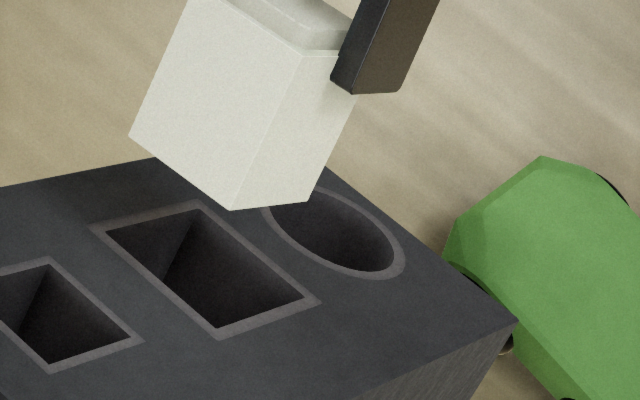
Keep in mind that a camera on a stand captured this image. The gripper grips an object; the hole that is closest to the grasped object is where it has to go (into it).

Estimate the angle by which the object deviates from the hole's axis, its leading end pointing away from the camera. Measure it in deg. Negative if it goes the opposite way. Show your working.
If it were straight, the object would be seen about 65° from end-on
It's seen about 70° from end-on
Its back end leans 70 - 65 = 5° farther from the camera, so its leading end points closer to the camera
Answer: -5
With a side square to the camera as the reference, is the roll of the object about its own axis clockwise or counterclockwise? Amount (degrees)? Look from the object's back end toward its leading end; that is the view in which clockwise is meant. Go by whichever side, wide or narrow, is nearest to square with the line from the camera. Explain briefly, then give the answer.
Across its leading end, its midline runs from (169, 134) to (269, 206)
Square to the camera, that would run from (155, 139) to (282, 199)
So it's rolled about 30° clockwise
Answer: clockwise, 30°
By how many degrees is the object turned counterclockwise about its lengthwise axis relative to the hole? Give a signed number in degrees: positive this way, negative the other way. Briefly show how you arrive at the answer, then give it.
Across its leading end, its midline runs from (169, 134) to (269, 206)
Matched to the hole, that would run from (168, 134) to (270, 206)
So it's rolled about 2° clockwise
Answer: -2
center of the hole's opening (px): (207, 265)
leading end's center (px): (218, 169)
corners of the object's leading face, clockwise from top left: (126, 136), (210, 132), (307, 202), (228, 211)
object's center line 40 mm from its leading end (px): (291, 14)
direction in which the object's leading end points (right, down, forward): [-0.42, 0.85, 0.33]
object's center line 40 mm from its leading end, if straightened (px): (293, 20)
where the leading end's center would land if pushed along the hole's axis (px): (175, 255)
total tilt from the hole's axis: 6°
